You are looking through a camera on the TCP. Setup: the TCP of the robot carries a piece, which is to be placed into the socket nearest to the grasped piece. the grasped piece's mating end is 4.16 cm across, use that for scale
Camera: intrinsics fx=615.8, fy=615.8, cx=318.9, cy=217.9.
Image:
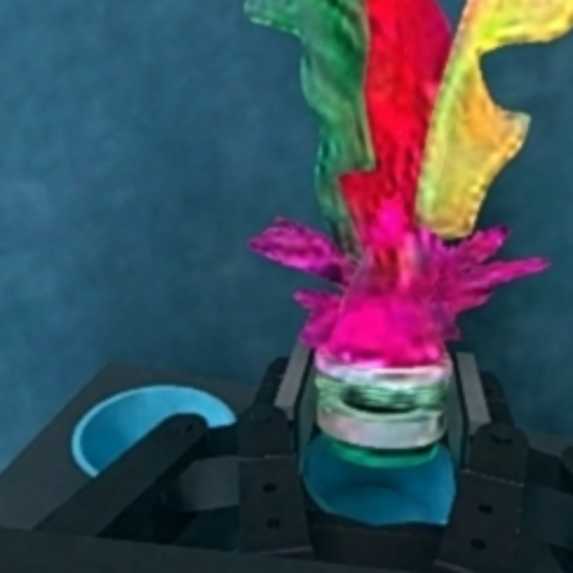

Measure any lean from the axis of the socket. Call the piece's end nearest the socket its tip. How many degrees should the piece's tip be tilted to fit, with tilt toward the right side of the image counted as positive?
-5°
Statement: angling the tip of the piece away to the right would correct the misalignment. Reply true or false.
false
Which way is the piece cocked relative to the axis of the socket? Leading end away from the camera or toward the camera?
Toward
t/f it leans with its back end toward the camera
false
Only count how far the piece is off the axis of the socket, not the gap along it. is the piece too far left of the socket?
yes
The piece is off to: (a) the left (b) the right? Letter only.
a
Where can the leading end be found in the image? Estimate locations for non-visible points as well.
(379, 443)
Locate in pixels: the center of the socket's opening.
(384, 471)
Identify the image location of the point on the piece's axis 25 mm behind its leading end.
(382, 361)
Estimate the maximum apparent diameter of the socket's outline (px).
156
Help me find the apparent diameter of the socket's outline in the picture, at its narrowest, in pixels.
103
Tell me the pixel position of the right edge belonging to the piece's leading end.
(437, 449)
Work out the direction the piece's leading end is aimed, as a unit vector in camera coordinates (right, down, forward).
[-0.04, 1.00, 0.03]
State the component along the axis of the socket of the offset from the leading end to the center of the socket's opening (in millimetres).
10.1
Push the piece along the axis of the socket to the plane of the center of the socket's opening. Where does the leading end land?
(375, 470)
